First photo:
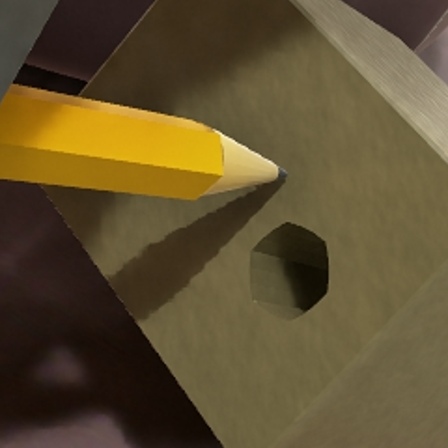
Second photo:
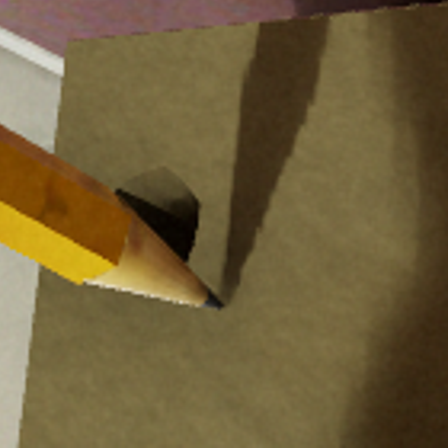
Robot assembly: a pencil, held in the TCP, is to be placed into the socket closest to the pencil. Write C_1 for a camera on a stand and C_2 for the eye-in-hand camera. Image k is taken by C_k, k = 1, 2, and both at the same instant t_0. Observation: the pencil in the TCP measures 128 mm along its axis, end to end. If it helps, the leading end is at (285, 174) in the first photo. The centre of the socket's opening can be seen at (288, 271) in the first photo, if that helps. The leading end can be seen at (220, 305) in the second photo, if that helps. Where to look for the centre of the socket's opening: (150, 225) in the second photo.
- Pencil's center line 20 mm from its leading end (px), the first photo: (174, 157)
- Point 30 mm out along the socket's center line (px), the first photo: (113, 228)
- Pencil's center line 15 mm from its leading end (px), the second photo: (108, 243)
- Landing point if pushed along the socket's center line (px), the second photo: (222, 306)
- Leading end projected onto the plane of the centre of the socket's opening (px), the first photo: (286, 175)
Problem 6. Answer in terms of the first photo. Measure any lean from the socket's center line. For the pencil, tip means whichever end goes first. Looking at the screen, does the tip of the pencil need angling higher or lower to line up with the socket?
Lower
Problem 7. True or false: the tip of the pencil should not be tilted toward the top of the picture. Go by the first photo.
True
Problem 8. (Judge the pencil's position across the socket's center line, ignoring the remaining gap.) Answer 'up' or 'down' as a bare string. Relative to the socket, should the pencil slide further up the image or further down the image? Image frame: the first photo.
down
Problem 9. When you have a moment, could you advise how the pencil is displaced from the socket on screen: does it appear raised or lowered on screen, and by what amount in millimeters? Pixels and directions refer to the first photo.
Raised, 9.9 mm
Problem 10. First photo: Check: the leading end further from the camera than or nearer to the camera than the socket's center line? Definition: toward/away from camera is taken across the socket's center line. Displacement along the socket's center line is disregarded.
Further
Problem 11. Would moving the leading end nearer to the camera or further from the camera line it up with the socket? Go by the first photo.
Nearer
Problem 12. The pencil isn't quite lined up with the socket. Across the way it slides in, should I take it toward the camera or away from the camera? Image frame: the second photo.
away
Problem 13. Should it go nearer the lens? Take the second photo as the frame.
No
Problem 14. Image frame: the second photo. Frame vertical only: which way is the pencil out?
Toward the bottom
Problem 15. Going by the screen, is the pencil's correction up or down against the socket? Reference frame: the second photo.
The correction is up on the screen.
